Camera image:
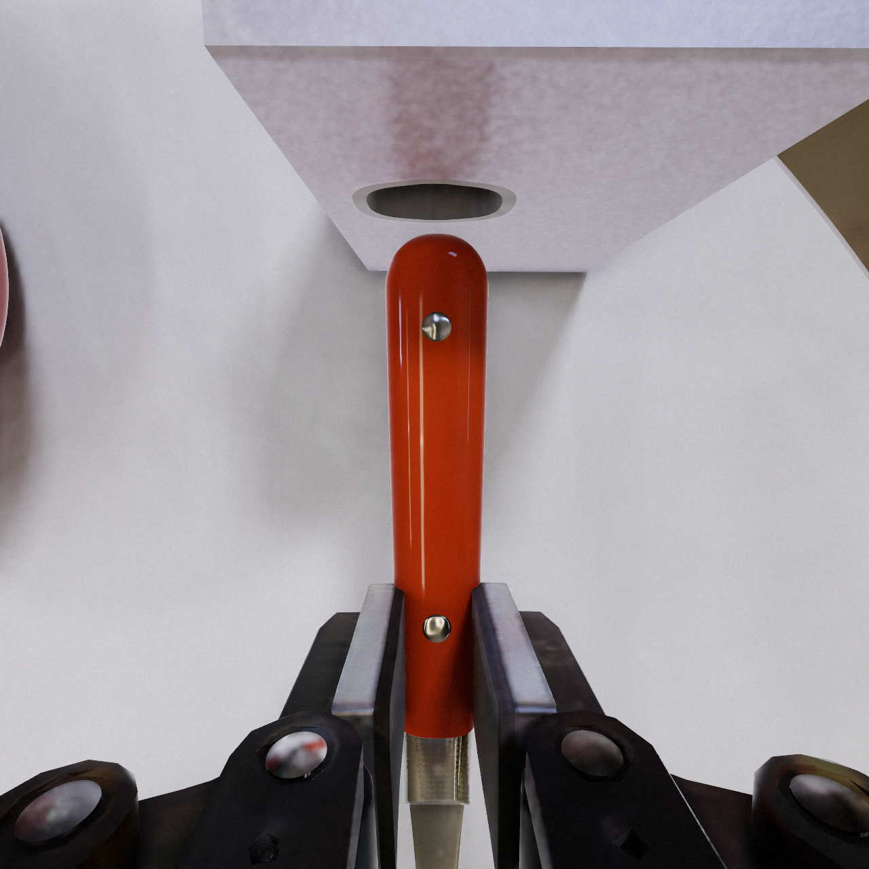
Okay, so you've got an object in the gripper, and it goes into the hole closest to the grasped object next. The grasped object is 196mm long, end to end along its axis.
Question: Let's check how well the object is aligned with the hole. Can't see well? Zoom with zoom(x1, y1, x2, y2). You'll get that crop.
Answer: zoom(230, 170, 750, 690)
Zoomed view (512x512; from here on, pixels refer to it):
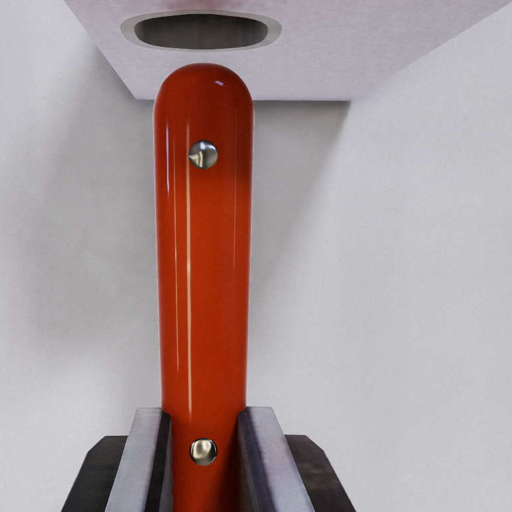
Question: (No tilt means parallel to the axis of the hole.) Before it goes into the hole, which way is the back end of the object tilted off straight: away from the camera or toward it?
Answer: The back end is tilted 5.2° toward the camera.
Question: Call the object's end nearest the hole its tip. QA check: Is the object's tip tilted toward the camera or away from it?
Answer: The tip is tilted 5.2° away from the camera.
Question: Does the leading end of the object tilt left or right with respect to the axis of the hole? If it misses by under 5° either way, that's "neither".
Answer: neither
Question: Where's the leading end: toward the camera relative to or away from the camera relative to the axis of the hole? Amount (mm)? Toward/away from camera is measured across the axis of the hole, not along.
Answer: 0 mm
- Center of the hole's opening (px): (201, 33)
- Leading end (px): (203, 65)
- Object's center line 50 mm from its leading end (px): (203, 345)
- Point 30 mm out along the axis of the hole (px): (200, 205)
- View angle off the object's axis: 71.0°
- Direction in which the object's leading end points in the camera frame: [0.00, -1.00, -0.05]
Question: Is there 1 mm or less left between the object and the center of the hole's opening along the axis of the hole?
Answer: No
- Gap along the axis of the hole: 5 mm
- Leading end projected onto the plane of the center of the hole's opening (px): (203, 33)
